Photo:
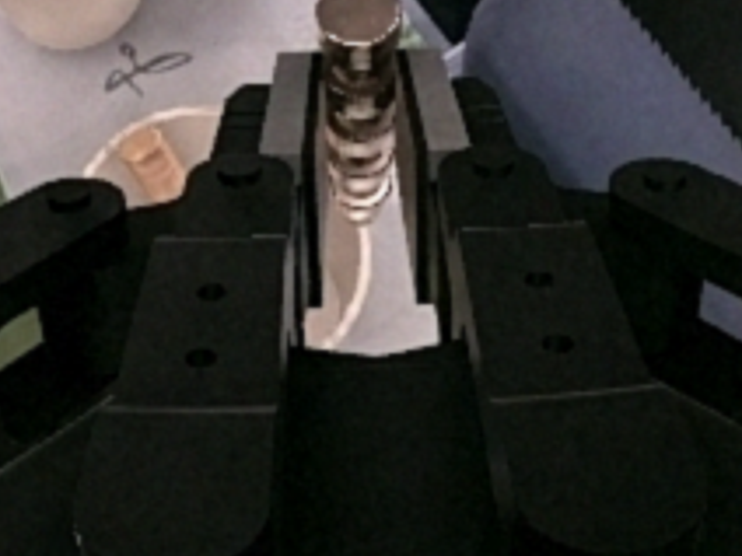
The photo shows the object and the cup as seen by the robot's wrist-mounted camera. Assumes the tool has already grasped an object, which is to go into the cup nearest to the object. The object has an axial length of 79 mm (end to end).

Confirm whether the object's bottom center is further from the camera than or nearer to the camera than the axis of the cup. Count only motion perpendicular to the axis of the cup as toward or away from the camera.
nearer
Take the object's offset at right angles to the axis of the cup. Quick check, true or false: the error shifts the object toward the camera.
True
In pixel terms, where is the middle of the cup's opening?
(211, 243)
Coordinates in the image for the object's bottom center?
(361, 208)
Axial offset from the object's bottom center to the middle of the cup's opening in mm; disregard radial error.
Can't tell exactly at this size: about 29 to 56 mm. A closer look would help.
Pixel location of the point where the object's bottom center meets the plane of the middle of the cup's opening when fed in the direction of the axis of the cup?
(365, 270)
